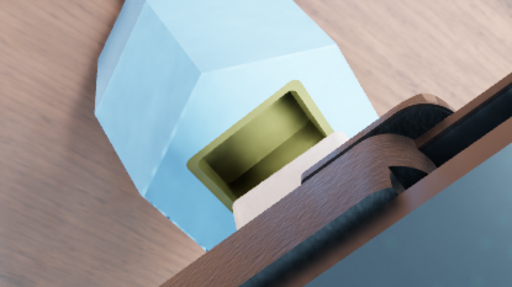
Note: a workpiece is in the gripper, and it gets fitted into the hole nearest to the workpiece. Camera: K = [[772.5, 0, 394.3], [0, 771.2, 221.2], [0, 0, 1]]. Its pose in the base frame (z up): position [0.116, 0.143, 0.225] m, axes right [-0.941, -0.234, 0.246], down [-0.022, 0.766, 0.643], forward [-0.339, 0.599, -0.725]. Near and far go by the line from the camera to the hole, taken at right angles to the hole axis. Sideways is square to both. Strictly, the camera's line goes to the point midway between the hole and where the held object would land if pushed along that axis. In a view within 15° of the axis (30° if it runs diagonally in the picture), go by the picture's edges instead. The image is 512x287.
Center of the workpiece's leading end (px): (321, 205)
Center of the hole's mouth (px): (272, 159)
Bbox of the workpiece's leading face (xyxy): [228, 125, 407, 275]
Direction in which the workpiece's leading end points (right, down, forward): [-0.27, -0.61, 0.74]
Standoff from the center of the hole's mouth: 3.25 cm
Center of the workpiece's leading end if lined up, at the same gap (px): (331, 235)
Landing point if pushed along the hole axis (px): (261, 128)
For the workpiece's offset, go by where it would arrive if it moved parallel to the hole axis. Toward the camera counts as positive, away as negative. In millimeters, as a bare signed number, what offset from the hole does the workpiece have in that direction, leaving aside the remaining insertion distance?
11.1
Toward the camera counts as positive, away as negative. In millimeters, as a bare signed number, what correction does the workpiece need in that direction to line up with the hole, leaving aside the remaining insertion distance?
-11.1
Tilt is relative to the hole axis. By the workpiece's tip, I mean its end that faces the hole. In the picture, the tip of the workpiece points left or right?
right
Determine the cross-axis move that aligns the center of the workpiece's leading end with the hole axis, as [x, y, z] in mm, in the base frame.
[-4.5, 10.4, -1.5]
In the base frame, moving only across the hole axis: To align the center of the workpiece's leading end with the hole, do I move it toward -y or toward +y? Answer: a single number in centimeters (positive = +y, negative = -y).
1.04
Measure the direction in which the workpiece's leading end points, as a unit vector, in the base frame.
[0.02, 0.05, -1.00]
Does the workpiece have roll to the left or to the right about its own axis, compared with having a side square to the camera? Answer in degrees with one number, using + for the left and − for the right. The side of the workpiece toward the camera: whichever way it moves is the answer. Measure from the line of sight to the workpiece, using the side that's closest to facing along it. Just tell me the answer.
20
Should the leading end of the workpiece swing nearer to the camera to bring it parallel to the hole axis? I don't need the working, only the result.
Yes
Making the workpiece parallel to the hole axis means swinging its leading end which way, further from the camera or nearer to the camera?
Nearer
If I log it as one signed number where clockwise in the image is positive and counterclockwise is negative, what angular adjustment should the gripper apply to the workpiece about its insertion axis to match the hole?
6°
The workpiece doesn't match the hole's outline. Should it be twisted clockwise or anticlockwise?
clockwise
